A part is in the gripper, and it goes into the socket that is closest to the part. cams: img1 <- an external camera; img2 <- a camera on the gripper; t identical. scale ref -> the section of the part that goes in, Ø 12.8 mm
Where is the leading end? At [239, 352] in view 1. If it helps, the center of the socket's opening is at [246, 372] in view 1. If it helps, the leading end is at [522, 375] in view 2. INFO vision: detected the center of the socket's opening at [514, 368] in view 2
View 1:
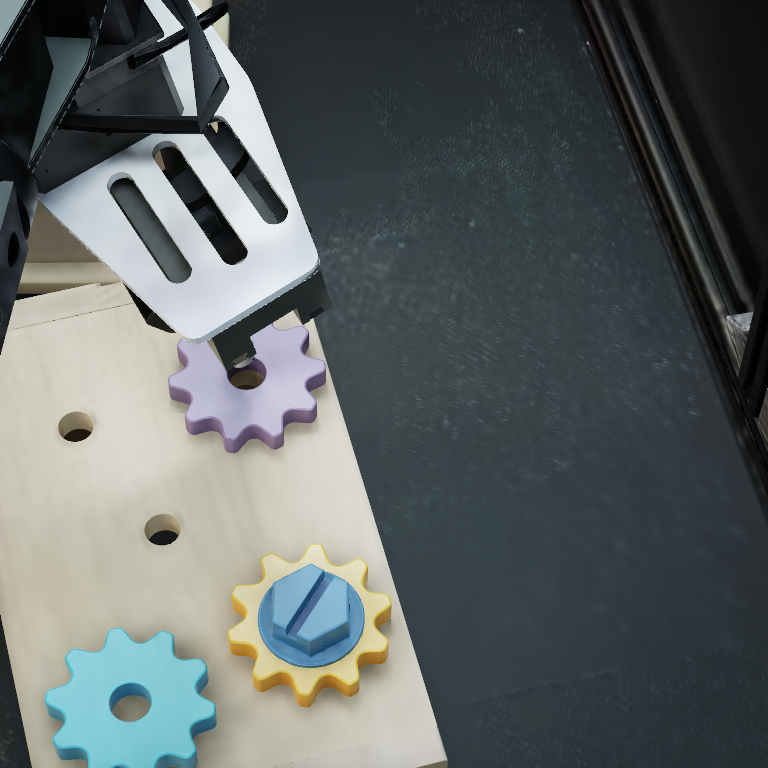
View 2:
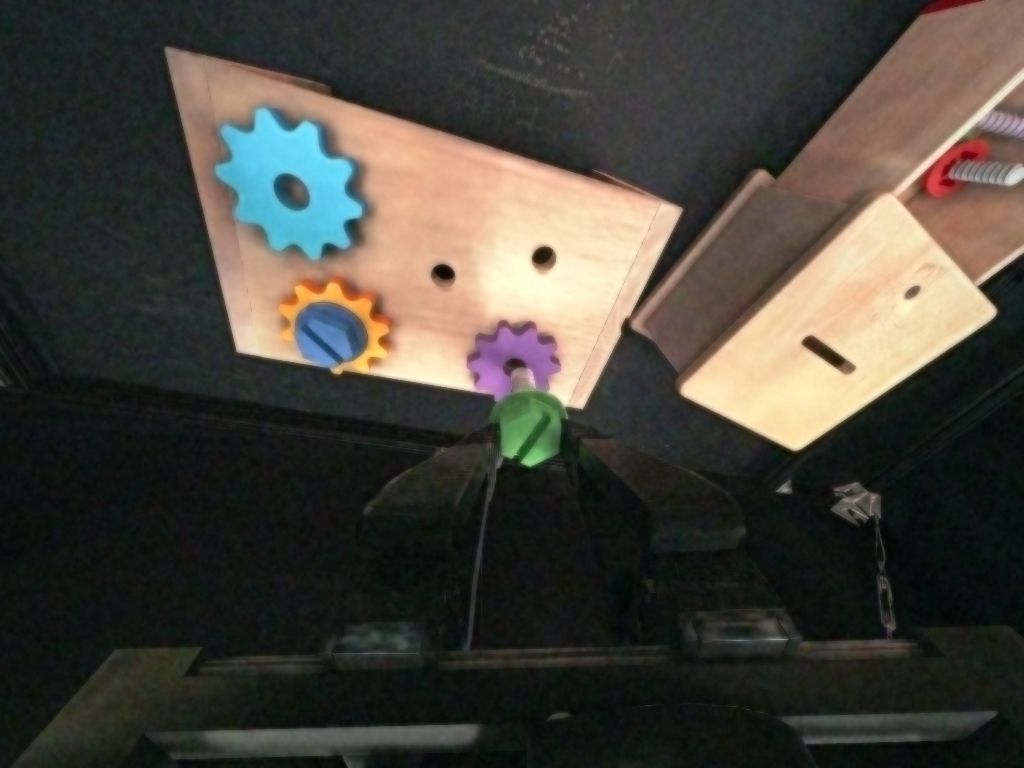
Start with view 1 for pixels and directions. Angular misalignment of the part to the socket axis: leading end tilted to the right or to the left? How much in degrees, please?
8 deg right

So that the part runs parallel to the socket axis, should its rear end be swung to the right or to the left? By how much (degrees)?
8 deg right

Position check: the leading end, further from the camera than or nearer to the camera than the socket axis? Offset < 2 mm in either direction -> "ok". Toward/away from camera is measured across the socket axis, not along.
further

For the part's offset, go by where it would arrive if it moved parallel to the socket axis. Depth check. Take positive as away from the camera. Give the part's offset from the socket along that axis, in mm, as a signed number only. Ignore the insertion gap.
+4

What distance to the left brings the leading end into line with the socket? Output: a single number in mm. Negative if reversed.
-2

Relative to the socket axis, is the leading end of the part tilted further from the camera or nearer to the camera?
further

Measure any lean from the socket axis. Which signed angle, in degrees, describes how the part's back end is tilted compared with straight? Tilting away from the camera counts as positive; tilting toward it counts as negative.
-5°
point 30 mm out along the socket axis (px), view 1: [242, 324]
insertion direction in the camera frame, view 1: [0.00, 0.53, 0.85]
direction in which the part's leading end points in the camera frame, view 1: [0.12, 0.44, 0.89]
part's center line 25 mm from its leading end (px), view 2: [526, 397]
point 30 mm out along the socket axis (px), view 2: [518, 402]
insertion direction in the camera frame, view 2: [-0.06, -0.60, 0.80]
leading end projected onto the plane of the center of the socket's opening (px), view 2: [521, 367]
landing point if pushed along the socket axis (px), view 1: [240, 364]
